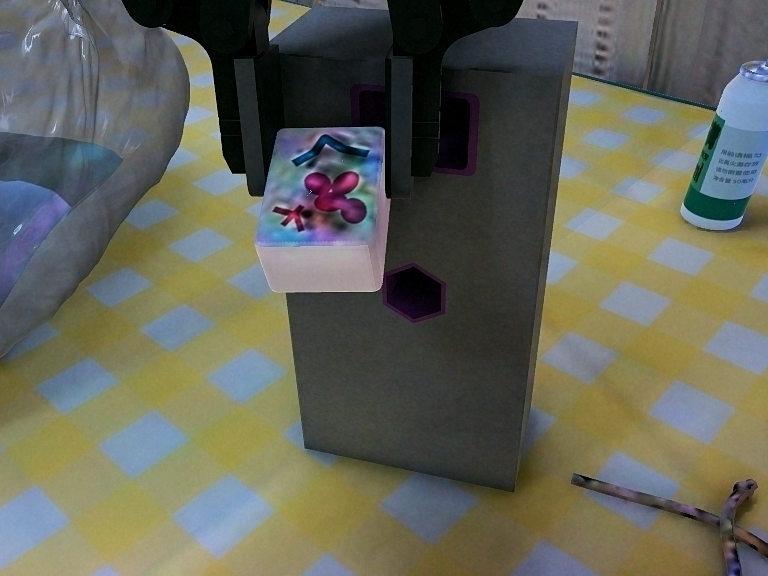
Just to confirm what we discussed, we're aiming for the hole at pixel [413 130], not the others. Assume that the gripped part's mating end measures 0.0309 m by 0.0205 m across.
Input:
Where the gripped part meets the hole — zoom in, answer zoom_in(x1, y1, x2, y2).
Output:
zoom_in(240, 0, 670, 430)
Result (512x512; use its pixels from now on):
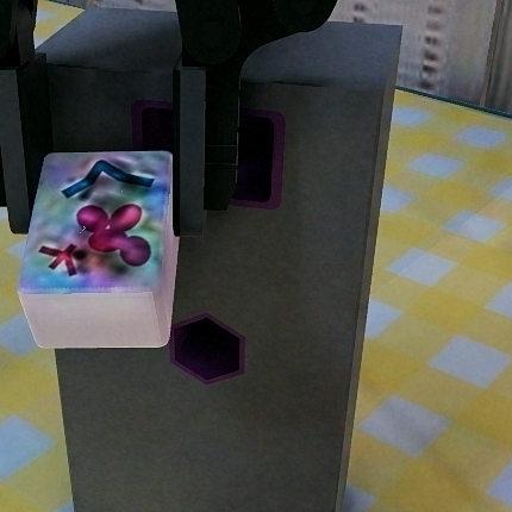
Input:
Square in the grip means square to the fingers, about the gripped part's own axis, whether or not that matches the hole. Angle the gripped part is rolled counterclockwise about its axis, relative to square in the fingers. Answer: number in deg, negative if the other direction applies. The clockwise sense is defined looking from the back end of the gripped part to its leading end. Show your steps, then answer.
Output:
Across its leading end, its midline runs from (52, 182) to (178, 180)
Square in the fingers, that would run from (52, 179) to (178, 182)
So it's rolled about 3° counterclockwise
=> +3
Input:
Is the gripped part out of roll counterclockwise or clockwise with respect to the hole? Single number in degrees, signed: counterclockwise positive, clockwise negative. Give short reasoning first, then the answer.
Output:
Across its leading end, its midline runs from (52, 182) to (178, 180)
Matched to the hole, that would run from (52, 181) to (178, 181)
So it's rolled about 1° counterclockwise
=> +1
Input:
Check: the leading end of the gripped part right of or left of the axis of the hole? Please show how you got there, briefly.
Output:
Leading end at (115, 181), hole at (206, 155)
Gap along the axis ≈ 9.3 mm
Pushed straight in, it lands at (127, 165)
Its miss has a component of 79.7 px left
Scale that way ≈ 4.0 px/mm
Offset = 79.7 / 4.0 = 19.9 mm
=> Left
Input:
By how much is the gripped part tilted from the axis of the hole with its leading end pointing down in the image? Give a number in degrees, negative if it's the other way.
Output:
-17
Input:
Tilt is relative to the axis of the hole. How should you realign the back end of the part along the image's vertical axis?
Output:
Tilt it up
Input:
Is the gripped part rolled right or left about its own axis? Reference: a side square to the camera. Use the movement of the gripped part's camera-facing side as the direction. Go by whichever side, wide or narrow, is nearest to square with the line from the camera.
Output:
Left
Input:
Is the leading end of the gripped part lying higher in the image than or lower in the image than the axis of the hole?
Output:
Lower
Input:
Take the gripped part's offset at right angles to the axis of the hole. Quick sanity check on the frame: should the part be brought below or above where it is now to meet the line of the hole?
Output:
Above
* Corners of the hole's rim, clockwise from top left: (141, 106), (274, 118), (270, 203), (144, 189)
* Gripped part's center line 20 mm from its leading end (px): (104, 243)
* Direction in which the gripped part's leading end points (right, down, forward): [0.08, -0.80, 0.59]
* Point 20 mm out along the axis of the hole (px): (183, 192)
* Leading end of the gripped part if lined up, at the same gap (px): (196, 171)
